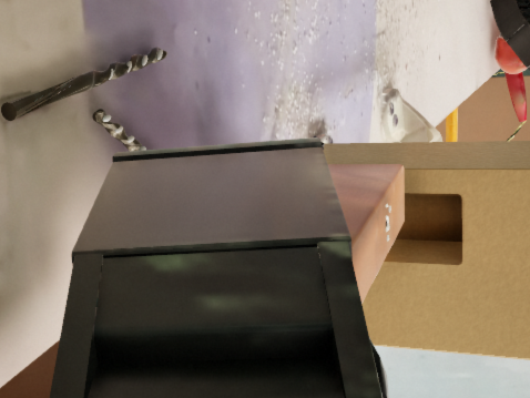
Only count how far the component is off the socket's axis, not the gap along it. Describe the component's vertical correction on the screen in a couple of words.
Move it down
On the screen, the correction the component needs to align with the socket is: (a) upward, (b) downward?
(b) downward
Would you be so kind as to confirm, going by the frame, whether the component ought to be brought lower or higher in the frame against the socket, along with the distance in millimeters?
Lower, 13.5 mm
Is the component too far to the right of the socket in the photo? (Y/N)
N
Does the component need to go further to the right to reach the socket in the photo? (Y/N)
Y
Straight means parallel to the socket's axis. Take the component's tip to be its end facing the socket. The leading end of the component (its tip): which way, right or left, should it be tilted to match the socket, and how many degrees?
Right, 6°
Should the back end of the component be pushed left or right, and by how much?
Left, 6°
